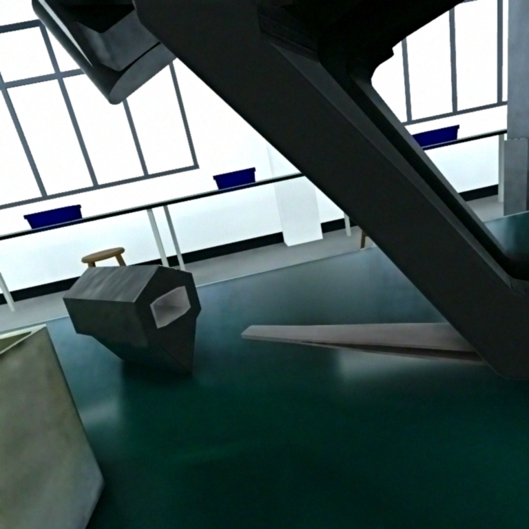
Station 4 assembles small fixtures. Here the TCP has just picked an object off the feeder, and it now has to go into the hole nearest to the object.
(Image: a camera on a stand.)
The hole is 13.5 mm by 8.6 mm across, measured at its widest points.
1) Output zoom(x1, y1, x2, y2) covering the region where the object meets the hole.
zoom(70, 170, 310, 410)
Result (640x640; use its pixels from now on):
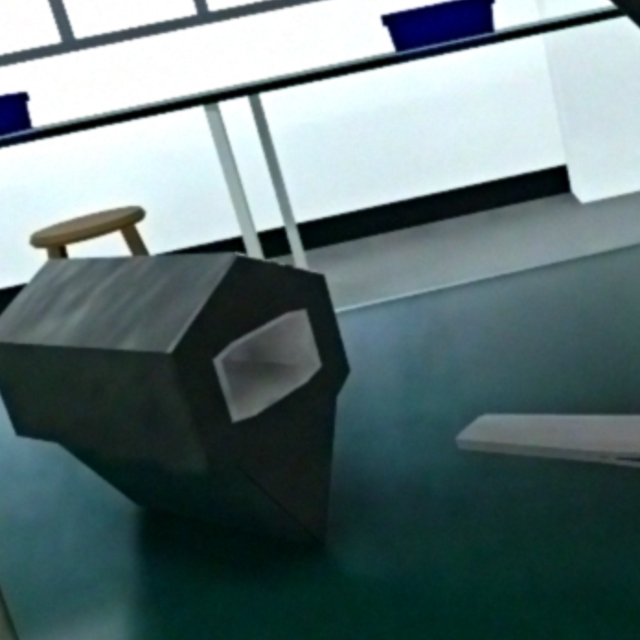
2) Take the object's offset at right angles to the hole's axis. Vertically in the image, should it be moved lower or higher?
Higher
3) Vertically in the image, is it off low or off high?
Low
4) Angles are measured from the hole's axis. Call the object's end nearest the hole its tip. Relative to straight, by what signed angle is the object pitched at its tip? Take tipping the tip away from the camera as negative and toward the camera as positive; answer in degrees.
-5°
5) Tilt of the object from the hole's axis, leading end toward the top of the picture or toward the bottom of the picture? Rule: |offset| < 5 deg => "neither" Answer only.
neither
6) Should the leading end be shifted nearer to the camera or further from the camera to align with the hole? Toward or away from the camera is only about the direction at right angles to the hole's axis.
further
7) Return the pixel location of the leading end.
(472, 431)
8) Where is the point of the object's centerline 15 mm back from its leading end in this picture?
(595, 437)
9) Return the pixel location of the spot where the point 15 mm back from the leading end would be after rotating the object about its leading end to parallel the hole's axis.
(602, 445)
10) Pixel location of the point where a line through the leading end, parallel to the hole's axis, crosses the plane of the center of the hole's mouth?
(260, 408)
